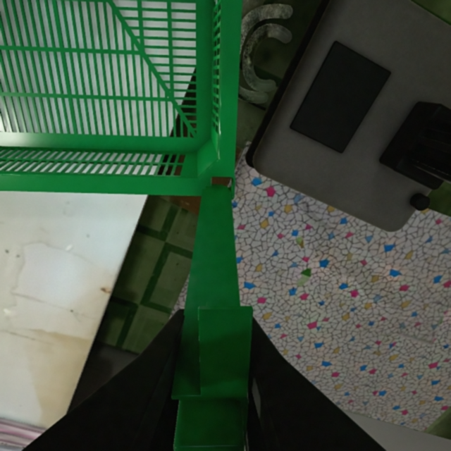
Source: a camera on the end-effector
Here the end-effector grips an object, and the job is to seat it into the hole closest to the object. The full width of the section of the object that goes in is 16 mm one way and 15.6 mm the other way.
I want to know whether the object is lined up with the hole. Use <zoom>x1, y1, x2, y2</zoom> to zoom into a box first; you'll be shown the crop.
<zoom>160, 160, 260, 260</zoom>
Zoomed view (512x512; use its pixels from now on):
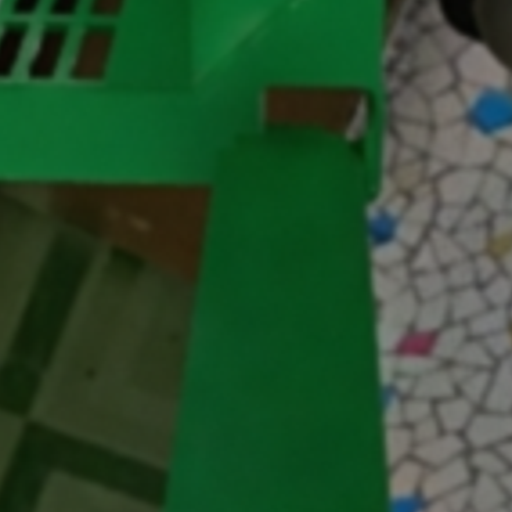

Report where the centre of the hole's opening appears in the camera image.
[316, 141]

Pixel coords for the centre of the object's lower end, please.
[292, 186]

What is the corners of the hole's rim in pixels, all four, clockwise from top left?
[260, 84], [375, 88], [371, 196], [258, 193]

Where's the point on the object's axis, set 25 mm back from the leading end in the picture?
[290, 257]

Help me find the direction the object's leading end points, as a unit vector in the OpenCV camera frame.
[-0.01, -0.44, 0.90]

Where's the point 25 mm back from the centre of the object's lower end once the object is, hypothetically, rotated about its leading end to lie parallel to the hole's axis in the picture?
[289, 254]

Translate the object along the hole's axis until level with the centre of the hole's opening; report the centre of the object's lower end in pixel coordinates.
[292, 171]

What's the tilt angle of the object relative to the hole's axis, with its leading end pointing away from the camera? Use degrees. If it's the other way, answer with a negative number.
-1

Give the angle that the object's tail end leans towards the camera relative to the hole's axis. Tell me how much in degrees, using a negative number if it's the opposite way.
-1

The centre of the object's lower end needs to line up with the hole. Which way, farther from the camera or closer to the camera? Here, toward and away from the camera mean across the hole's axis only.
Closer

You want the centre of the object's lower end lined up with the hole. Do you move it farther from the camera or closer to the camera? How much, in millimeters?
4.5 mm closer
